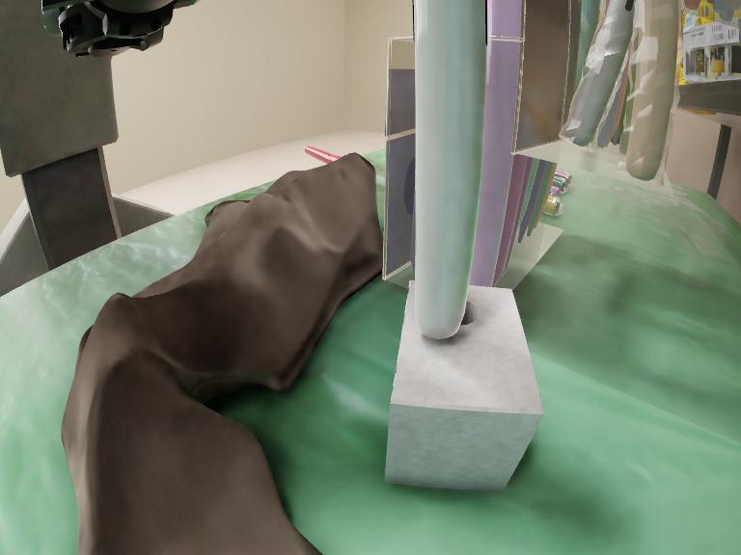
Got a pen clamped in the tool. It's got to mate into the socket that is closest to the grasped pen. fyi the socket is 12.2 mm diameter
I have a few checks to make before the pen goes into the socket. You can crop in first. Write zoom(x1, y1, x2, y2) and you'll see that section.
zoom(310, 190, 620, 500)
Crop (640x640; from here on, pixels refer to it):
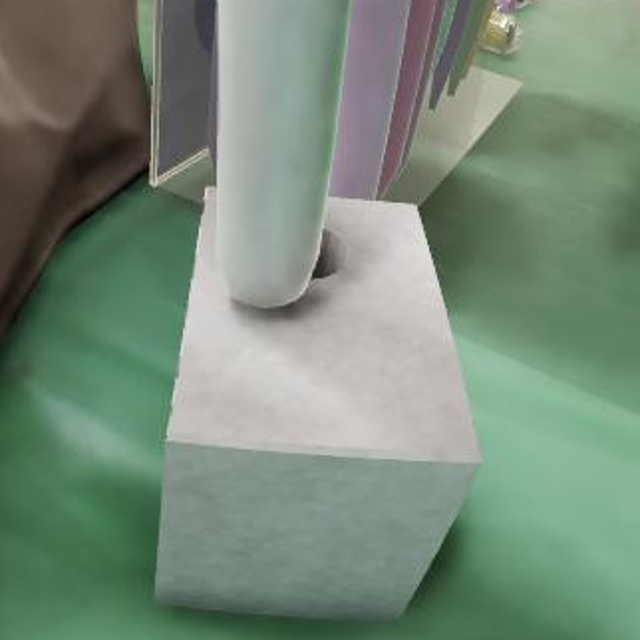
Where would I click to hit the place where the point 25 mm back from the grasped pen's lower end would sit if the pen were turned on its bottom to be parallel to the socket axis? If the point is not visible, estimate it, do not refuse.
[290, 72]
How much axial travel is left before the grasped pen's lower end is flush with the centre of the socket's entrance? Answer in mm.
1 mm
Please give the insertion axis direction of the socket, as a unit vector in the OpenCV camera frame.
[-0.01, 0.87, 0.50]
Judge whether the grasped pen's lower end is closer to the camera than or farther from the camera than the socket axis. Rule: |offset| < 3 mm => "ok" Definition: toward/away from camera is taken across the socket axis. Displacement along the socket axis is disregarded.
Closer
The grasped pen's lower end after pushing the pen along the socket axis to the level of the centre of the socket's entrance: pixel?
[262, 299]
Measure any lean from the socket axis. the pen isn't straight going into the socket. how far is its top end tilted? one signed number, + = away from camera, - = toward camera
-2°
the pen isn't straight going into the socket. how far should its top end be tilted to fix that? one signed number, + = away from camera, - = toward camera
+2°
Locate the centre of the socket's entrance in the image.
[297, 248]
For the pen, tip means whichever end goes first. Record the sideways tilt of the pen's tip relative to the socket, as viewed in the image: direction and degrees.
Right, 2°
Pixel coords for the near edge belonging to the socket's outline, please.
[294, 279]
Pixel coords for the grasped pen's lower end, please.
[263, 289]
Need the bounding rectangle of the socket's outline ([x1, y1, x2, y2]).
[247, 220, 347, 279]
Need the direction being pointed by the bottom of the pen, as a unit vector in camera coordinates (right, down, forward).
[0.03, 0.85, 0.52]
